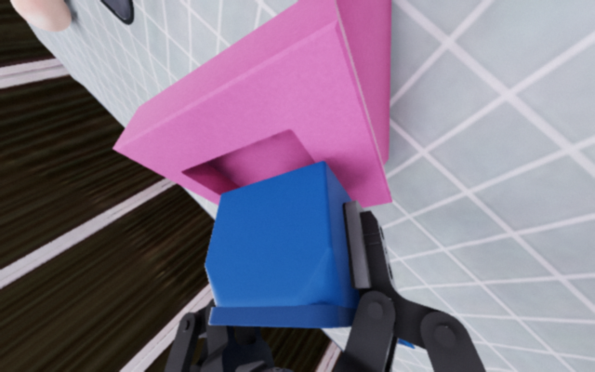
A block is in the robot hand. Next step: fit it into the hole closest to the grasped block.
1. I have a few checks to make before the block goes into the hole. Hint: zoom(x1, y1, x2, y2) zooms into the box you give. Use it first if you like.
zoom(130, 2, 500, 372)
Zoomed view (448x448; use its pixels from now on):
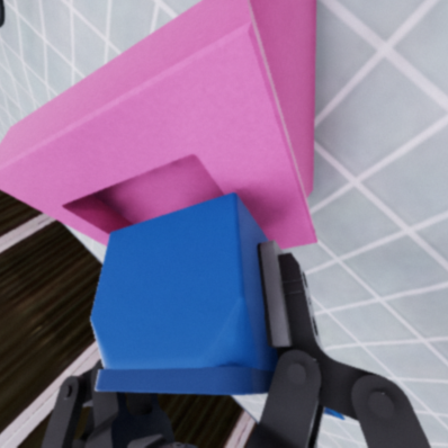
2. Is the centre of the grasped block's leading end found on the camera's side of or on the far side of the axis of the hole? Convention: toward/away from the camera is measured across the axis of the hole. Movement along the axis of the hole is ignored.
Far side
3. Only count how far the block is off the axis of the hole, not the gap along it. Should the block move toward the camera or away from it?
toward
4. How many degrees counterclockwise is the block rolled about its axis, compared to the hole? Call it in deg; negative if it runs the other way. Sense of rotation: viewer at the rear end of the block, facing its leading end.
1.1
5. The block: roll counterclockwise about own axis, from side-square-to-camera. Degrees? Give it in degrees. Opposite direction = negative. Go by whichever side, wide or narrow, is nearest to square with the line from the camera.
29.4
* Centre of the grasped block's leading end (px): (201,245)
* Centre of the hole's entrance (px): (167,223)
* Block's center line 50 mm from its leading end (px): (200,359)
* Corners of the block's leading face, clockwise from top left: (108,232), (235,190), (280,256), (182,275)
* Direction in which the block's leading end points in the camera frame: [0.01, -0.85, 0.53]
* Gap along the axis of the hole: 5.5 mm
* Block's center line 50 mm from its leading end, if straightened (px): (199,359)
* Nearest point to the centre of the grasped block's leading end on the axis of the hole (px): (166,234)
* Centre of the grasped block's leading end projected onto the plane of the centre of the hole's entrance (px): (201,235)
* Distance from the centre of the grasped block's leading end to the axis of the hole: 19.2 mm
